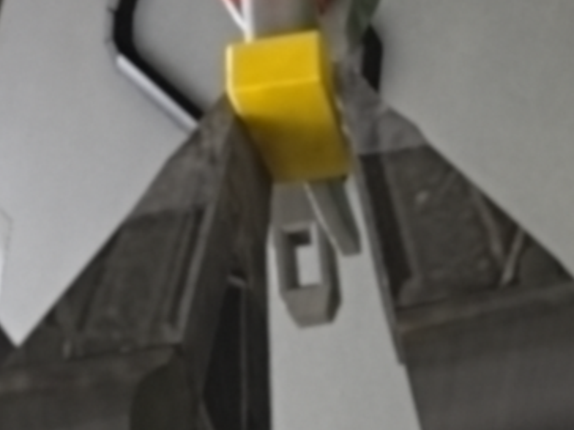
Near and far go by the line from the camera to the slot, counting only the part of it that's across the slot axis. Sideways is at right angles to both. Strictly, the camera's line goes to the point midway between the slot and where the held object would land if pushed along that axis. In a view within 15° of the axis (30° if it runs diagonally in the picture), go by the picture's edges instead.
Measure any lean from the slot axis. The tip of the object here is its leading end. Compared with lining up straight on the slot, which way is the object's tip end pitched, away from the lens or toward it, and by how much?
Toward the lens, 8°
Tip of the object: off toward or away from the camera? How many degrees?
Toward, 8°
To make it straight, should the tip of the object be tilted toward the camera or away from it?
The tip should be tilted 8° away from the camera.
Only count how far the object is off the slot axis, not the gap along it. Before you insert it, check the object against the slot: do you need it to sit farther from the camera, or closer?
Farther
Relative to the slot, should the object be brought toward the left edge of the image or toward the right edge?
It should be brought toward the left edge.
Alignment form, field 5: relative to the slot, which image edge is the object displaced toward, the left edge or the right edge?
Right edge
